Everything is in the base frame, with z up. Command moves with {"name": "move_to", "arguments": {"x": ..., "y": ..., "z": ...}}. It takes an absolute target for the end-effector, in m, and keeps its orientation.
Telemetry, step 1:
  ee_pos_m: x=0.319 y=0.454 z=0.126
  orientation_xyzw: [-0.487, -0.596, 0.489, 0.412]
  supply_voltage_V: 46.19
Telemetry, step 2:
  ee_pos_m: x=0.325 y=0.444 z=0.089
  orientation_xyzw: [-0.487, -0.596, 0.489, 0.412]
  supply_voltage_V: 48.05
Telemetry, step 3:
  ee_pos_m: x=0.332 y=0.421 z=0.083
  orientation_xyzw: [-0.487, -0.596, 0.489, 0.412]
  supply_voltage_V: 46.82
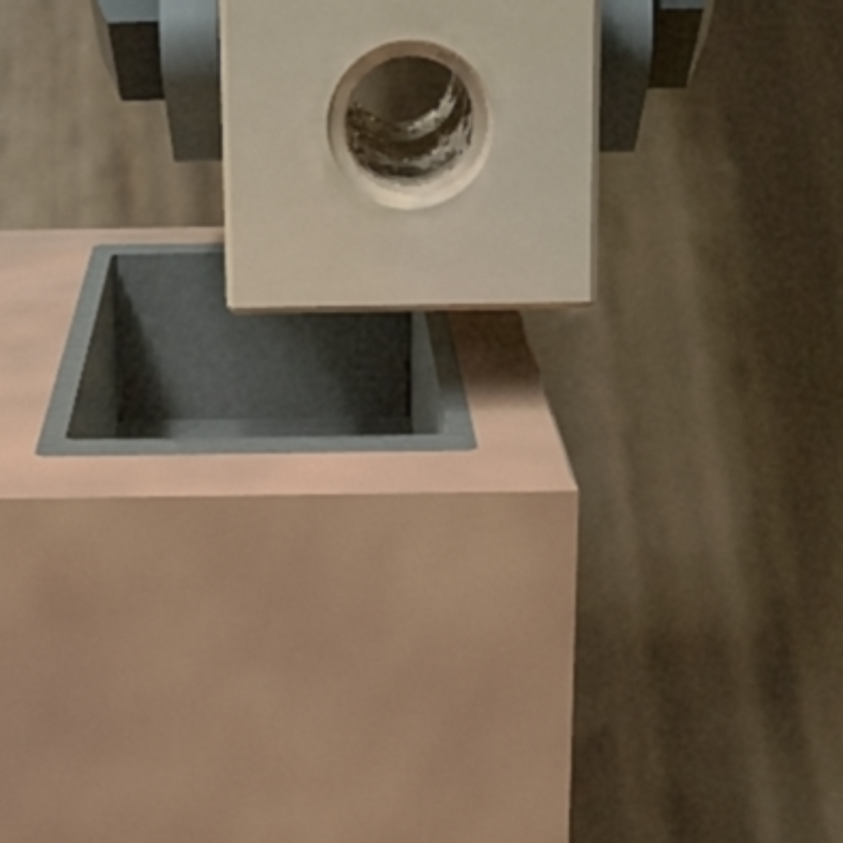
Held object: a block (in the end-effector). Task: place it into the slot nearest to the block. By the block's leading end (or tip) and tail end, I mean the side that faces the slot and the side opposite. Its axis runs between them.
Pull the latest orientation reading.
[-0.487, -0.596, 0.489, 0.412]
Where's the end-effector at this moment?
x=0.332 y=0.421 z=0.083
